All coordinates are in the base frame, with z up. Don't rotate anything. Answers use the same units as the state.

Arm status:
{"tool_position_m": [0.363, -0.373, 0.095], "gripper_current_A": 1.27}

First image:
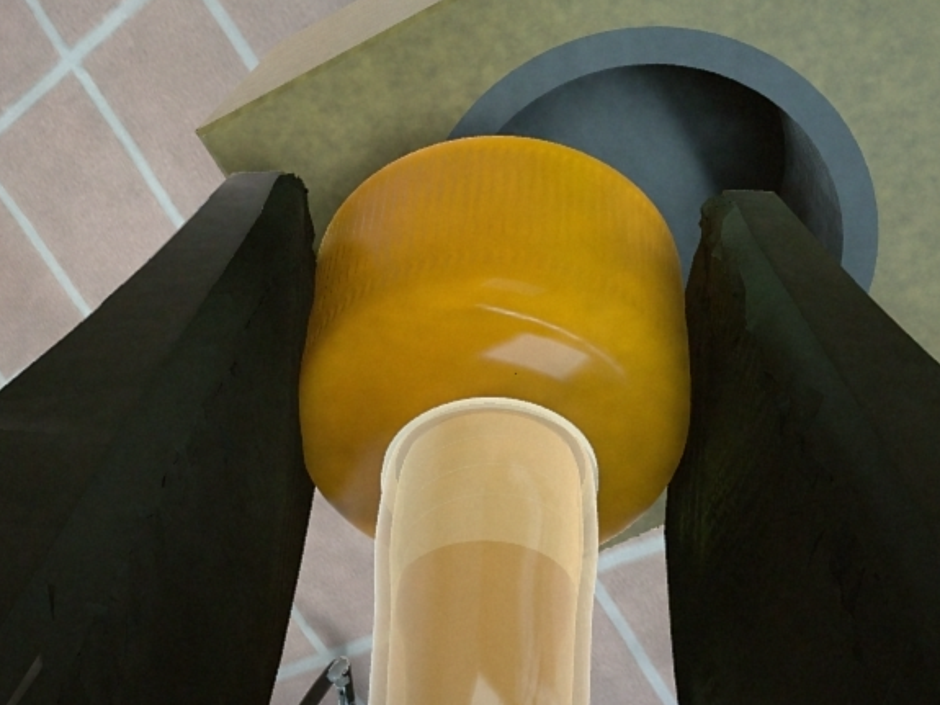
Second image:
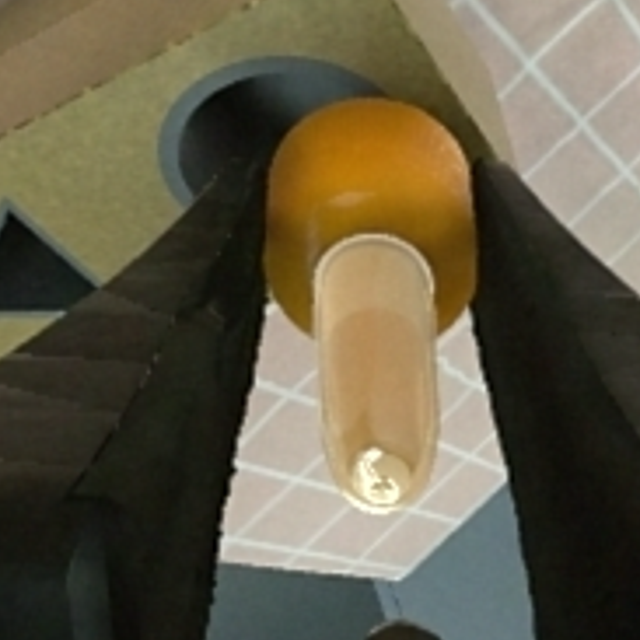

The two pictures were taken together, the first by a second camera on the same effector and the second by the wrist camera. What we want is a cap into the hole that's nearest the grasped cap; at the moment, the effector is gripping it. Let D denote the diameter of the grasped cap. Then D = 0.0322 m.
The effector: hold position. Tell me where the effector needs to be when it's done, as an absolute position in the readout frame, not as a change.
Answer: [0.363, -0.373, 0.095]
